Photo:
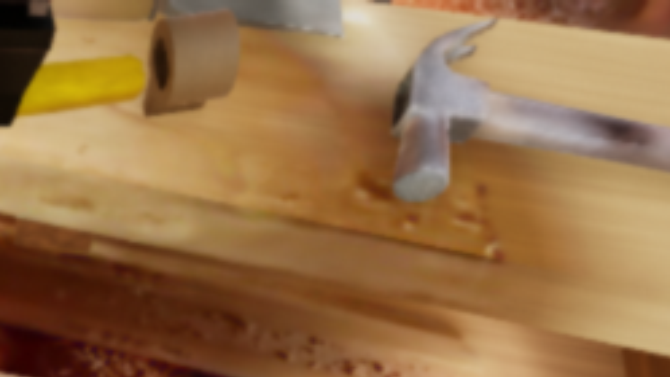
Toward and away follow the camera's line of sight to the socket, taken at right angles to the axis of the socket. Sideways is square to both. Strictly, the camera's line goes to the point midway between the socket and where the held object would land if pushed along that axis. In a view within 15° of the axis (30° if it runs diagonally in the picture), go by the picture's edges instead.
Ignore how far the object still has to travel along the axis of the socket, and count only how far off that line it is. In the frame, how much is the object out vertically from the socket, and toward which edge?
5 mm, toward the bottom edge
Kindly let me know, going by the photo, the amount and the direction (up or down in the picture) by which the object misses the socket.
Down, 5 mm
